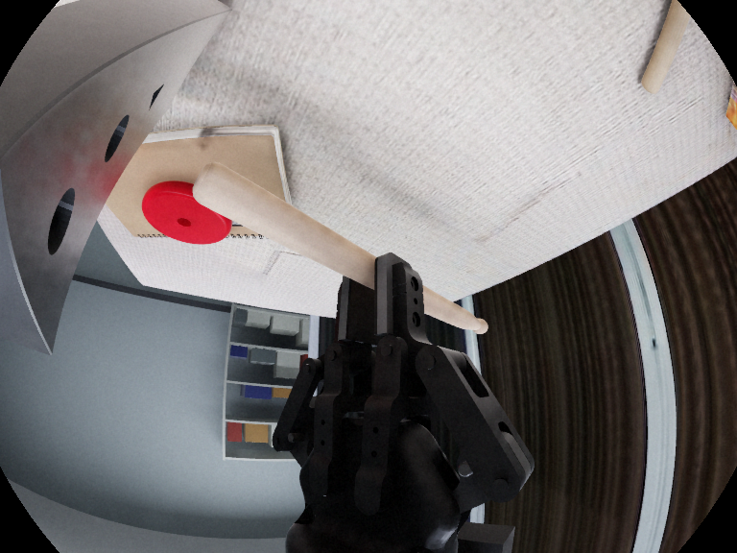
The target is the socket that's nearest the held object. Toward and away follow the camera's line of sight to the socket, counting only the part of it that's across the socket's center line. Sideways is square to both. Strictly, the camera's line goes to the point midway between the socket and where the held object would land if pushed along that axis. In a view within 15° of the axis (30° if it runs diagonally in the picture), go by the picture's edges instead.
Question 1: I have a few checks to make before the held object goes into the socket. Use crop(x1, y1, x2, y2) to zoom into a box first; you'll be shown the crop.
crop(10, 60, 290, 340)
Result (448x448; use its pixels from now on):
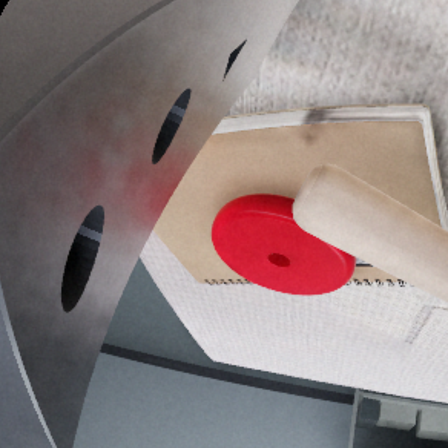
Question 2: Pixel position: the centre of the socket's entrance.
(171, 126)
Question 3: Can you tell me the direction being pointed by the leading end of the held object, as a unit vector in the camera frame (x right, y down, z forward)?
[-0.66, -0.33, -0.68]
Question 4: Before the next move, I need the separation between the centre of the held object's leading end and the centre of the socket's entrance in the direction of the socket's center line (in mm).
32.4 mm
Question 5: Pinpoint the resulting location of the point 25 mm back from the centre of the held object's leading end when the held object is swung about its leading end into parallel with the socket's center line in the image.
(399, 234)
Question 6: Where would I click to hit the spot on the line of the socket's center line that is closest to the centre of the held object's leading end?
(301, 186)
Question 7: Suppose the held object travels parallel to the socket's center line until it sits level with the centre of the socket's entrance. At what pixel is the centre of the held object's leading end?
(169, 126)
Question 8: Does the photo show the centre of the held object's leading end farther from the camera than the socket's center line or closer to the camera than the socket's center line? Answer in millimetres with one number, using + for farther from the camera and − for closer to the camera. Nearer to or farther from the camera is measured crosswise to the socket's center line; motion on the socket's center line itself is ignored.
-2.0
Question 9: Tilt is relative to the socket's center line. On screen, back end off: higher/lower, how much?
Lower, 2°
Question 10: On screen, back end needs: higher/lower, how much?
Higher, 2°
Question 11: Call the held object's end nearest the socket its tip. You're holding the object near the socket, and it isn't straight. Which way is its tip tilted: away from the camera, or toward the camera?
away
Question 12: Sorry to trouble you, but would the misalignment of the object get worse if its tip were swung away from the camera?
Yes
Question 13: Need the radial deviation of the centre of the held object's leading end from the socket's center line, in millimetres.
2.0 mm
